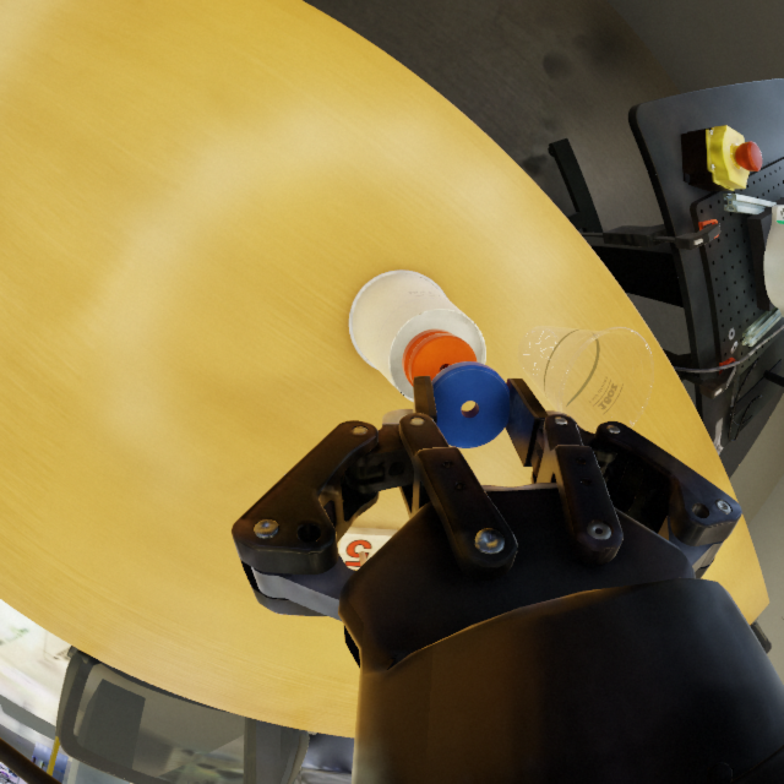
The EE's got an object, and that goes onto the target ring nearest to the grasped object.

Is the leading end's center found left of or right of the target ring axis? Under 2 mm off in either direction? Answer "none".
Left
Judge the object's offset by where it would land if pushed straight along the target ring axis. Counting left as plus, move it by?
-3.2 mm
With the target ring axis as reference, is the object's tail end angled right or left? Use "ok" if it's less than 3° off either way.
Left
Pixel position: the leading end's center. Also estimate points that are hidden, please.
(466, 401)
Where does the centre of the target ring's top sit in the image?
(446, 370)
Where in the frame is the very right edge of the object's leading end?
(506, 401)
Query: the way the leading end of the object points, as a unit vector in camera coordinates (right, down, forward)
[0.01, -0.31, 0.95]
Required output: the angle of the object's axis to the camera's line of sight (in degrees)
22°
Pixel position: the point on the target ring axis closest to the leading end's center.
(473, 398)
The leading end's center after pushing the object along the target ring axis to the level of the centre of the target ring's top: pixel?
(440, 373)
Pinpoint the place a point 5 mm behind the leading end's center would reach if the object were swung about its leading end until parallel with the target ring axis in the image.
(470, 406)
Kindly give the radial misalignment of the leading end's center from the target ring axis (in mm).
3.5 mm
